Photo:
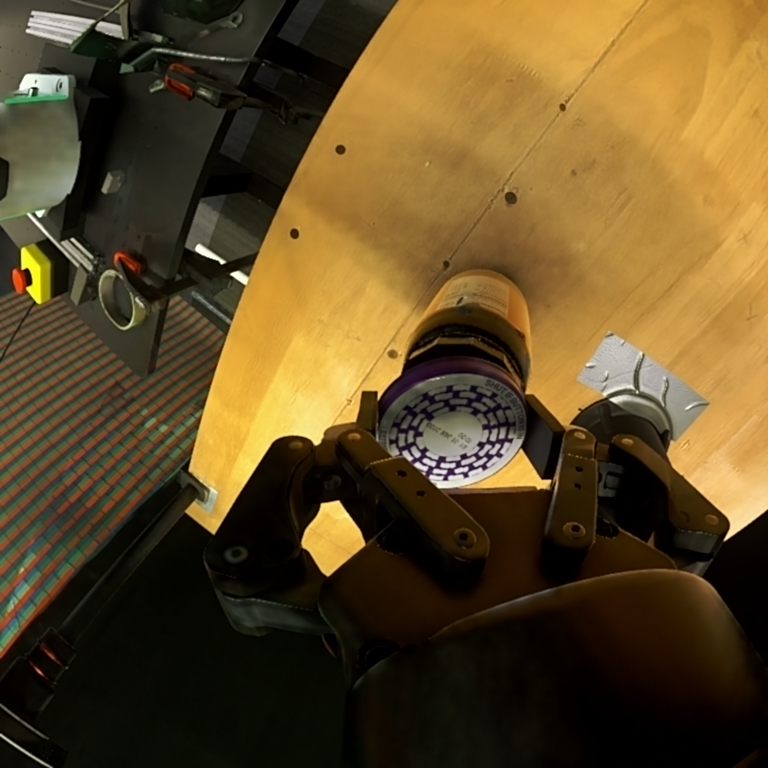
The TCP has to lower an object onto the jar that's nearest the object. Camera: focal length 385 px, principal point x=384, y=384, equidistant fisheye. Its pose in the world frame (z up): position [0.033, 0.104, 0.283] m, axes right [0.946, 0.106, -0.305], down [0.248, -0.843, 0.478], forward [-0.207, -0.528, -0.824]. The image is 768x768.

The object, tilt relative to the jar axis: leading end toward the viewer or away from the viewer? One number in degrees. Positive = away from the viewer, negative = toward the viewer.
-1

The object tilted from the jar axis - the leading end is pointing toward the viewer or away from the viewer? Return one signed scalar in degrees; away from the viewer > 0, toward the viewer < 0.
-1

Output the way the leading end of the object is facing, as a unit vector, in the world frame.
[-0.32, 0.02, -0.95]

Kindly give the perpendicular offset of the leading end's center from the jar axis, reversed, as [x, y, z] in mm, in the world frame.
[0.2, -0.3, 0.0]

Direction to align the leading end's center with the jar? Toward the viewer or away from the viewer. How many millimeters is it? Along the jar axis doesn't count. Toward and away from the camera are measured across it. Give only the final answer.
0 mm

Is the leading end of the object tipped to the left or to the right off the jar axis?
left

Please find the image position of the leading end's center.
x=450, y=423

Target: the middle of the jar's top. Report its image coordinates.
x=457, y=401

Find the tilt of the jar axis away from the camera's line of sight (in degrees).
32°

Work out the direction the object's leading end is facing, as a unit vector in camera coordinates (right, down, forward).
[-0.01, -0.55, 0.83]

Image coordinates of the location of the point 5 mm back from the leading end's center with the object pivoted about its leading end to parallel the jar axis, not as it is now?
x=448, y=430

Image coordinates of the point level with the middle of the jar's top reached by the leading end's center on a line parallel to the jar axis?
x=457, y=400
